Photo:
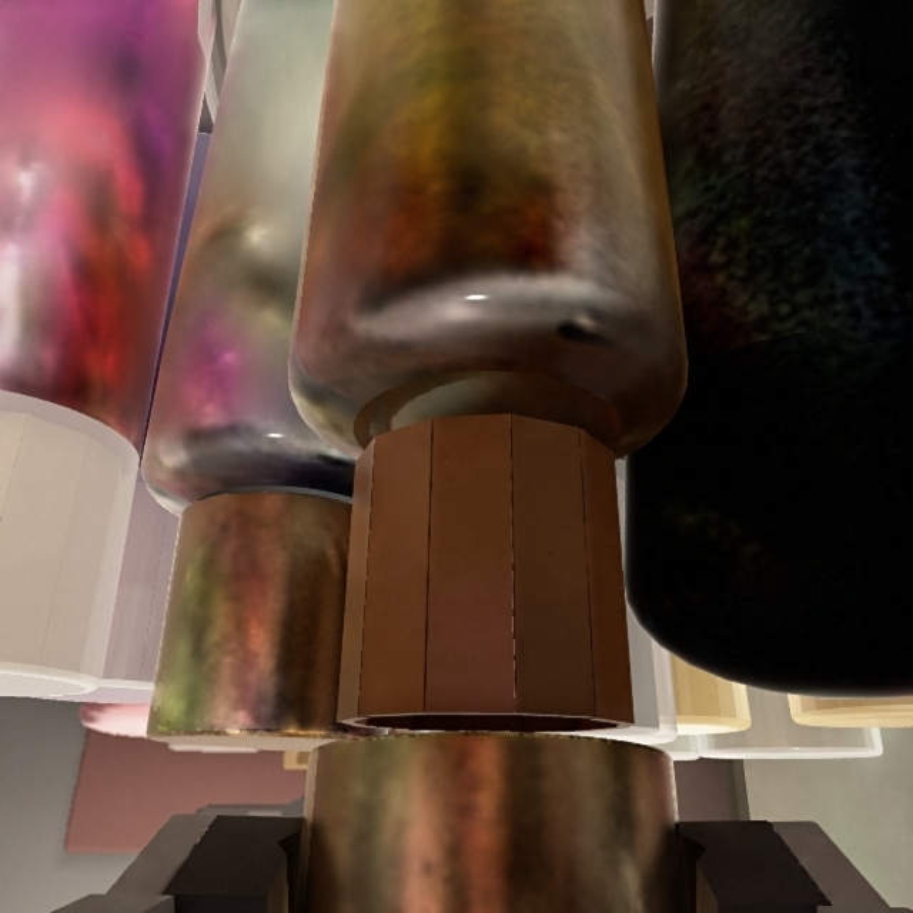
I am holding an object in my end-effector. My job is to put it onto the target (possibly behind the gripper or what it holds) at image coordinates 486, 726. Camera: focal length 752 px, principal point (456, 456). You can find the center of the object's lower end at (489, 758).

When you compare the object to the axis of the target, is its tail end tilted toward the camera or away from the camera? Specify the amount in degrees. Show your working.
If it were straight, the object would be seen about 89° from end-on
It's seen about 83° from end-on
Its tail end leans 89 - 83 = 6° toward the camera, so its leading end points away from the camera
Answer: Toward, 6 degrees
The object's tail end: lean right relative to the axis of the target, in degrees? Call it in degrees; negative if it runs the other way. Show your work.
Leading end at (489, 758)
10 mm back along its center line: (489, 858)
If it were straight, that would be at (490, 858)
The difference has a component of 0.6 px left
At about 9.36 px/mm, that's 0.6 / 9.36 = 0.1 mm
Its tail end leans asin(0.1 / 10) = 1° that way, so its leading end points right
Answer: -1
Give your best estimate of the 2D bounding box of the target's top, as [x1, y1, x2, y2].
[338, 714, 633, 734]
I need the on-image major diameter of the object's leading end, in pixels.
362 px
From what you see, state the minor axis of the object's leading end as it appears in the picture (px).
46 px
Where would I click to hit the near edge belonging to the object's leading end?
(489, 730)
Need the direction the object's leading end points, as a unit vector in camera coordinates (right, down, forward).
[0.02, -0.88, 0.48]
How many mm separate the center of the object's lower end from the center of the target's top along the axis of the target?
3.5 mm
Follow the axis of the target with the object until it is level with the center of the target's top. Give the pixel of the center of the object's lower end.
(488, 725)
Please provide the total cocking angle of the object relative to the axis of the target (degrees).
5 degrees
